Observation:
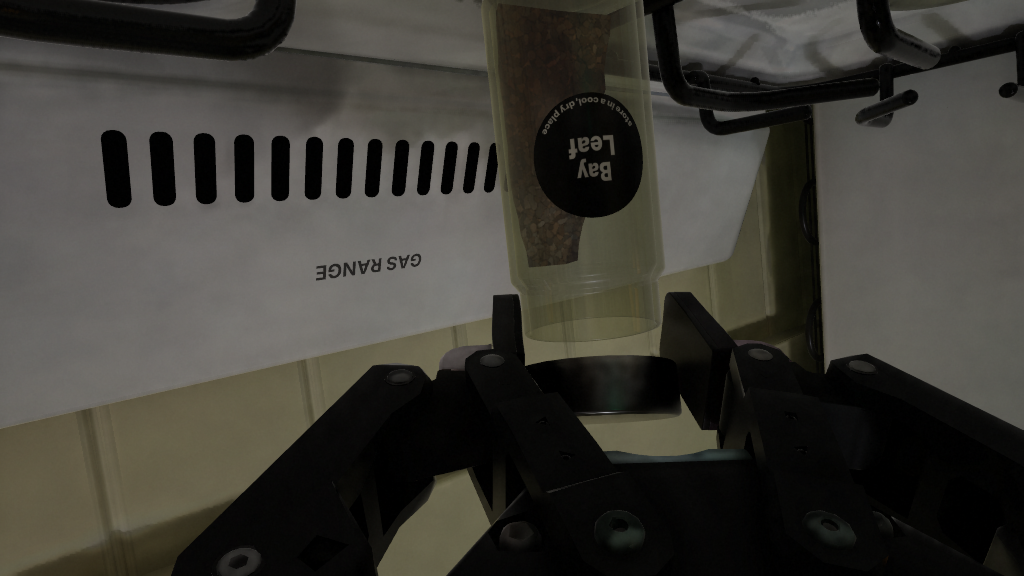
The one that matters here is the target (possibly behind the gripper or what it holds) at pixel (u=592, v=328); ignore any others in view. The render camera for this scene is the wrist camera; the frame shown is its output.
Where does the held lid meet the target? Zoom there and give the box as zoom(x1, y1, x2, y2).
zoom(420, 210, 710, 500)
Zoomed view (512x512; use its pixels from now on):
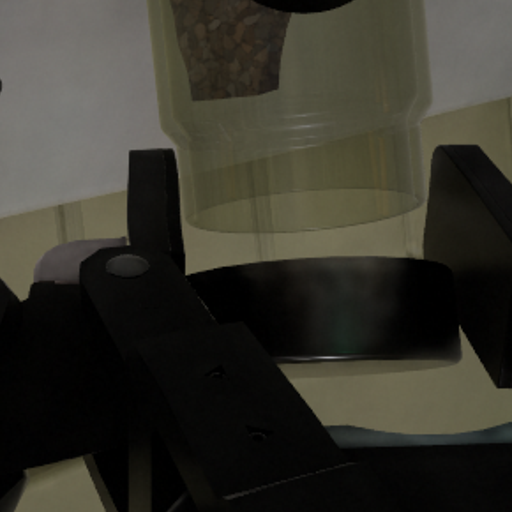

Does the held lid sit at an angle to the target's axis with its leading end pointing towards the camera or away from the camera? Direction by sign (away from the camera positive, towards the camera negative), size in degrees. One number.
+22

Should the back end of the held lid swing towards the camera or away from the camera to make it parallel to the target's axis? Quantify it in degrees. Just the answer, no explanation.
Away, 22 degrees

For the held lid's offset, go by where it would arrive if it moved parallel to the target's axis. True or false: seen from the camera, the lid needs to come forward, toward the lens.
False

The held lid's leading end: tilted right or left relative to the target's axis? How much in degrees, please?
Right, 1 degree
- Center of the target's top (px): (303, 209)
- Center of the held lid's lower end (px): (307, 278)
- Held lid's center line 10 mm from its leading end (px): (312, 344)
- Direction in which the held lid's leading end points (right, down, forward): [-0.04, -0.96, 0.27]
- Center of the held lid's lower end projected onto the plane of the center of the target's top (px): (301, 215)
